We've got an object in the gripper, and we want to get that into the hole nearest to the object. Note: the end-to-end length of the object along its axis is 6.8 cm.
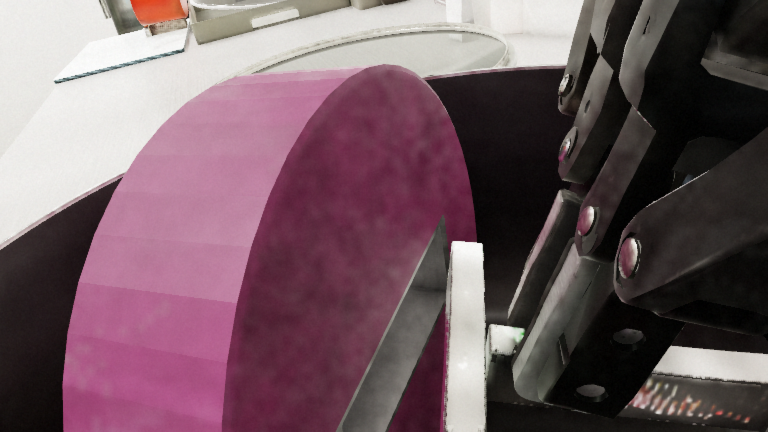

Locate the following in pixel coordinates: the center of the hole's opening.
x=404, y=340
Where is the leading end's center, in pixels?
x=444, y=345
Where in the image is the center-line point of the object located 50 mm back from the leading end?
x=676, y=369
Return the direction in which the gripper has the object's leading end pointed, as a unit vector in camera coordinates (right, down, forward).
[-0.99, -0.09, 0.08]
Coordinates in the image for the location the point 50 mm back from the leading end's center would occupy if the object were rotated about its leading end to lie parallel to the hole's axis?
x=698, y=381
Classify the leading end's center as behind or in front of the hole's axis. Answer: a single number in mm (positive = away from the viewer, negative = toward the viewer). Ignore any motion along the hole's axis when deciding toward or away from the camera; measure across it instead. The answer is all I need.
0.3
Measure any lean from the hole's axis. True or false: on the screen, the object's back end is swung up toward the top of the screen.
True
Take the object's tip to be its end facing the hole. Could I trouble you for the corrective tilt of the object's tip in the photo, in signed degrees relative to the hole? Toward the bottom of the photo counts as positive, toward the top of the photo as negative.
-2°
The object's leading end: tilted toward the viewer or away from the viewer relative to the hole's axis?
toward
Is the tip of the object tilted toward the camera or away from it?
toward
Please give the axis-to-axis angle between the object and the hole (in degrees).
21°
